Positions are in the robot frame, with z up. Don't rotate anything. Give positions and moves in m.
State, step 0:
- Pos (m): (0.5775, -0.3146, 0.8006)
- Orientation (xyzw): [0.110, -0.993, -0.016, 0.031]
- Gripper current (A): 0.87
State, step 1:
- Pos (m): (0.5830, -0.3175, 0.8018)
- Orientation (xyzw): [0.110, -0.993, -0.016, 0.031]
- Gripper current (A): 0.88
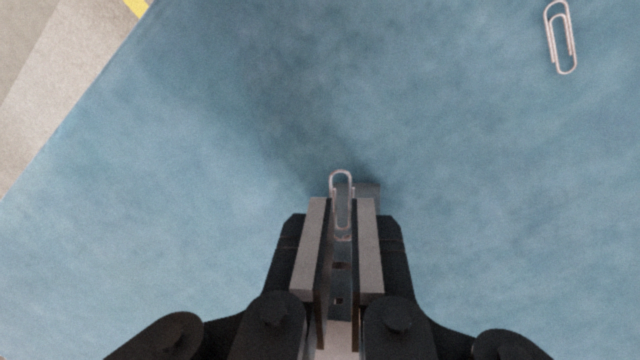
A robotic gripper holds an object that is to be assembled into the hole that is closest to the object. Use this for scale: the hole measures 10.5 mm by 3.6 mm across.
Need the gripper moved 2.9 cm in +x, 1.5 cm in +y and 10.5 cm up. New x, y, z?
(0.6120, -0.3025, 0.9068)

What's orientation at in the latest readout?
[0.110, -0.993, -0.016, 0.031]

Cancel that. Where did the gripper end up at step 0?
(0.5775, -0.3146, 0.8006)

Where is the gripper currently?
(0.5830, -0.3175, 0.8018)
